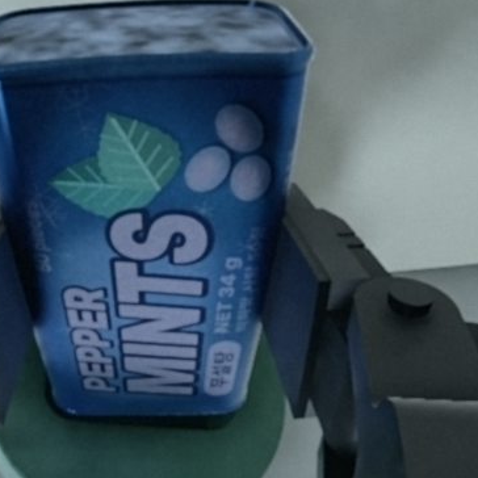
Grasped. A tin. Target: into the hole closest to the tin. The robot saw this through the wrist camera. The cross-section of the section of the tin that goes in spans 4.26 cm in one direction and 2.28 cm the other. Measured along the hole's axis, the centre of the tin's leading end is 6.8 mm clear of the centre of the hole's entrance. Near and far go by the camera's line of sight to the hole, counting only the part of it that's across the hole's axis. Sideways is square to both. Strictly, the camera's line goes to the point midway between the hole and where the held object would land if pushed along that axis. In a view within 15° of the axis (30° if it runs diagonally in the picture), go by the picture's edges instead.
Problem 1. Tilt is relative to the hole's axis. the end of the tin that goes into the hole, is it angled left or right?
right
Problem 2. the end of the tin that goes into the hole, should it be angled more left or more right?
left
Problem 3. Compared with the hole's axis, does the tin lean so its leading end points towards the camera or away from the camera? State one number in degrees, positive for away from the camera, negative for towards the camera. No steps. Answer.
0
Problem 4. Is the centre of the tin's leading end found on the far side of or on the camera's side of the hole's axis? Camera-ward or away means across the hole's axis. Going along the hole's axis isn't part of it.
Camera's side
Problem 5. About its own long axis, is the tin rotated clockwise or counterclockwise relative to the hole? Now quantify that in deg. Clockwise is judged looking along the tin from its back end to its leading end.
1 degree clockwise
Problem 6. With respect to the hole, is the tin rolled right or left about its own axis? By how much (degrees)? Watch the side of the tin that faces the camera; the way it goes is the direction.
1 degree left
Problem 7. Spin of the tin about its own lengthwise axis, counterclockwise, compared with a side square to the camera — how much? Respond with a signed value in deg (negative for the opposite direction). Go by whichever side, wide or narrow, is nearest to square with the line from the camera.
0
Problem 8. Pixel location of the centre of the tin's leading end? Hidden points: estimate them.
(148, 371)
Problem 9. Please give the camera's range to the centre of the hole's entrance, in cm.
12.4 cm
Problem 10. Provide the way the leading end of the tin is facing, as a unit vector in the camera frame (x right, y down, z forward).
[0.03, 0.72, 0.69]
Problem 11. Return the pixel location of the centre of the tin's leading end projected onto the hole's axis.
(150, 362)
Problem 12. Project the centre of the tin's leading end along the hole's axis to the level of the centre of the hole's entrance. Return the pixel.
(141, 382)
